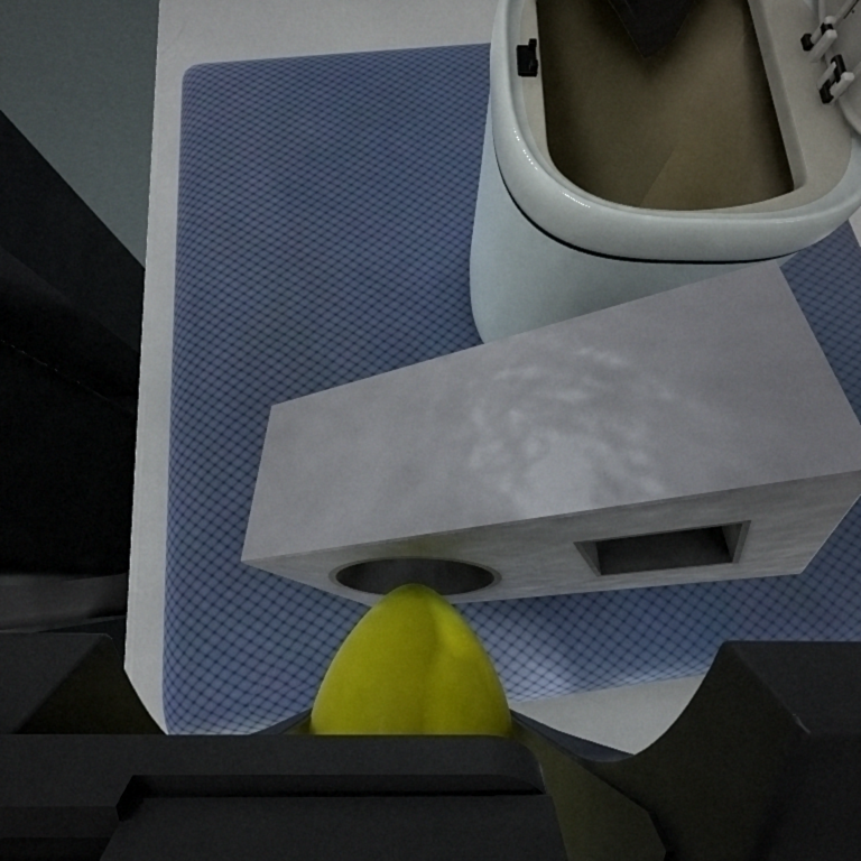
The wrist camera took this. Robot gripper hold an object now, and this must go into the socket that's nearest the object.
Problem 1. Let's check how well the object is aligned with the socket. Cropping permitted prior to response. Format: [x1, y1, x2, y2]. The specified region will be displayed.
[250, 440, 580, 770]
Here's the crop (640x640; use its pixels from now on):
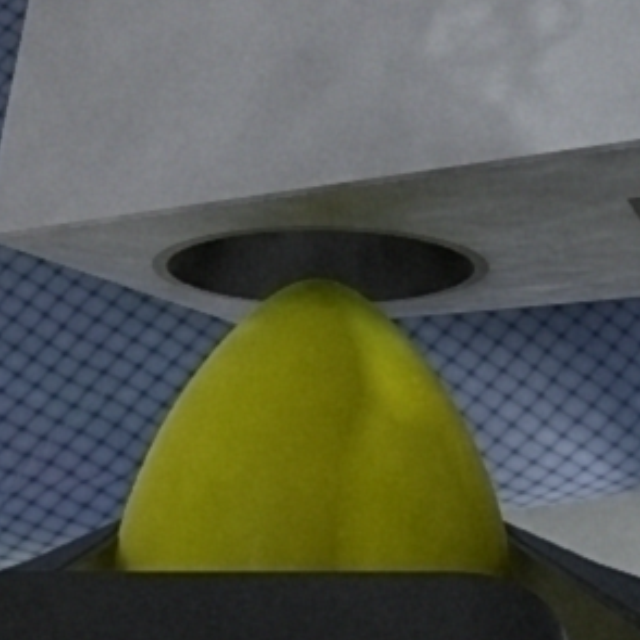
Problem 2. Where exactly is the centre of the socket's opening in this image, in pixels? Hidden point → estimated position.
[321, 272]
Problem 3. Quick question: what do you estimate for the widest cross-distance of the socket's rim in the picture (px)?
308
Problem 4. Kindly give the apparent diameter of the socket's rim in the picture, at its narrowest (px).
74
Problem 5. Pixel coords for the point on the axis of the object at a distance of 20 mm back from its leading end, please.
[315, 409]
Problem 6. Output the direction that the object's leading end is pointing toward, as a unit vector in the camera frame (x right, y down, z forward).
[0.00, -0.76, 0.64]
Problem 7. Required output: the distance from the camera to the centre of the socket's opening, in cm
17.1 cm
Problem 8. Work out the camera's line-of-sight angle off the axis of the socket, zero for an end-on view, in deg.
77
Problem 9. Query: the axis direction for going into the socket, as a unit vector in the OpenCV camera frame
[0.00, -0.86, 0.50]
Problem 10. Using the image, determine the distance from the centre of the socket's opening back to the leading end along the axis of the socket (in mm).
2.8
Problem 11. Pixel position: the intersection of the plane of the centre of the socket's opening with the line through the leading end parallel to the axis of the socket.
[318, 267]
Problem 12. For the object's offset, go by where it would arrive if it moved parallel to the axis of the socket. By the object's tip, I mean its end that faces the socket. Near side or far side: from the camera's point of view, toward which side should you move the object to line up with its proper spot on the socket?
Far side
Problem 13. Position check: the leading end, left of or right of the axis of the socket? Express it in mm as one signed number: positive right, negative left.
-0.4
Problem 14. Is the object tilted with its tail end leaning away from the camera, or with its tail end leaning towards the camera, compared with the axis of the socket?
Towards
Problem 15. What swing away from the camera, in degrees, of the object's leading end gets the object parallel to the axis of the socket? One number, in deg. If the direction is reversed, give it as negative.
-10
